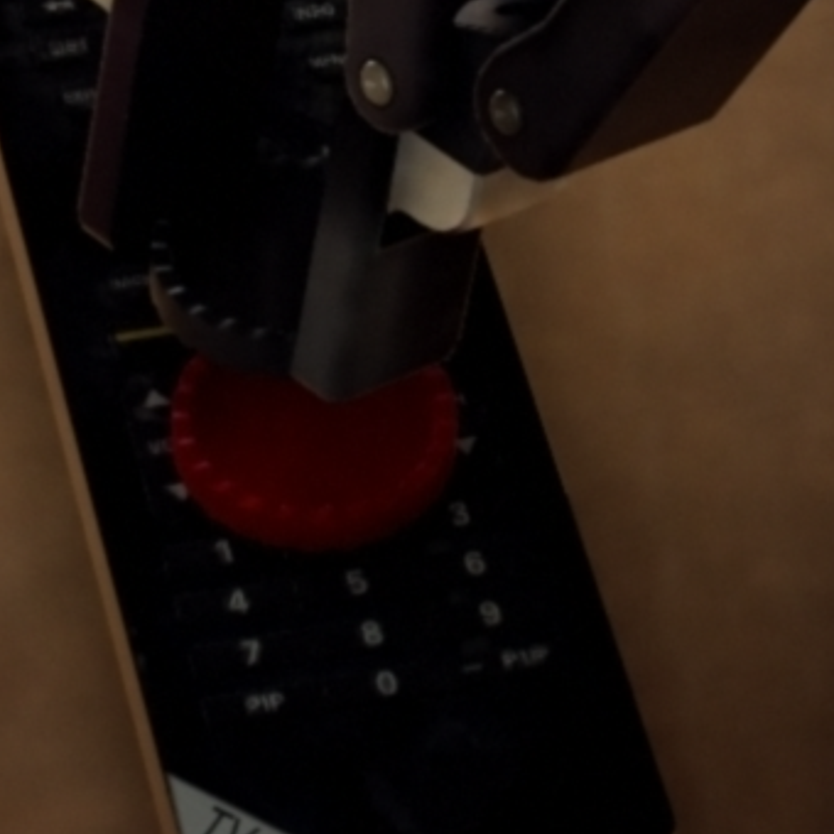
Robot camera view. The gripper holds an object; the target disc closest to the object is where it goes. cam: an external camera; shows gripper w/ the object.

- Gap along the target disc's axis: 11.4 mm
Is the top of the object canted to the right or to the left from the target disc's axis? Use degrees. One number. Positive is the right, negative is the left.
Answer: -1
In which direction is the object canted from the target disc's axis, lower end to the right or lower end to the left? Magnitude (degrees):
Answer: Right, 1°
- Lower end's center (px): [294, 287]
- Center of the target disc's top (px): [314, 410]
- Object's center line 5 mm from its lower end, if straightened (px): [295, 257]
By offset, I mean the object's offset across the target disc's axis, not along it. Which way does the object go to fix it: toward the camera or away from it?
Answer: Toward the camera, 8.7 mm.
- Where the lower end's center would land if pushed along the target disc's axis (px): [292, 353]
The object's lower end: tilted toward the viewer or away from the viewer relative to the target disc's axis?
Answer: Toward
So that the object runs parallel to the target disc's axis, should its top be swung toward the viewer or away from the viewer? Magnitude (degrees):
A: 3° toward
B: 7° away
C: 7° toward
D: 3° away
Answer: C
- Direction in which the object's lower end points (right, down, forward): [-0.03, 0.73, 0.68]
